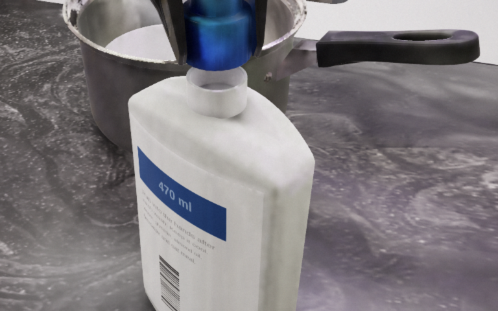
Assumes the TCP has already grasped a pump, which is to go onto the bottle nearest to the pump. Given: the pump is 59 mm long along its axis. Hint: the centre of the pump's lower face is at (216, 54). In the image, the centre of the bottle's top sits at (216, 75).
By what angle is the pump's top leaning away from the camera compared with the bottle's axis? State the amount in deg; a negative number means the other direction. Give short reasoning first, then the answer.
If it were straight, the pump would be seen about 61° from end-on
It's seen about 62° from end-on
Its top leans 62 - 61 = 1° away from the camera, so its bottom points towards the camera
Answer: 1
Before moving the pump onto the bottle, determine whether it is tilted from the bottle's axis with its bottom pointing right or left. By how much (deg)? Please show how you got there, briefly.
Bottom at (216, 54)
20 mm back along its center line: (215, 11)
If it were straight, that would be at (215, 11)
The difference has a component of 0.2 px left
At about 2.44 px/mm, that's 0.2 / 2.44 = 0.1 mm
Its top leans asin(0.1 / 20) = 0° that way
Answer: 0°
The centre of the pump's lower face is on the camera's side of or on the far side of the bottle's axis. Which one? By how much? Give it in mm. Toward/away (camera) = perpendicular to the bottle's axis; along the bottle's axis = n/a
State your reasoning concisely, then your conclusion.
Bottom at (216, 54), bottle at (216, 75)
Gap along the axis ≈ 7.4 mm
Pushed straight on, it lands at (216, 69)
Its miss has a component of 5.8 px away from the camera
Scale that way ≈ 1.18 px/mm
Offset = 5.8 / 1.18 = 4.9 mm
Answer: 4.9 mm to the far side
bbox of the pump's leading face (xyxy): [180, 38, 251, 72]
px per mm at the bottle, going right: 2.3
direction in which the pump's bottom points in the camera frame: [-0.02, 0.80, 0.60]
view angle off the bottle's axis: 59°
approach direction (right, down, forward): [-0.02, 0.79, 0.61]
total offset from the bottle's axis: 5.0 mm
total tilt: 1°
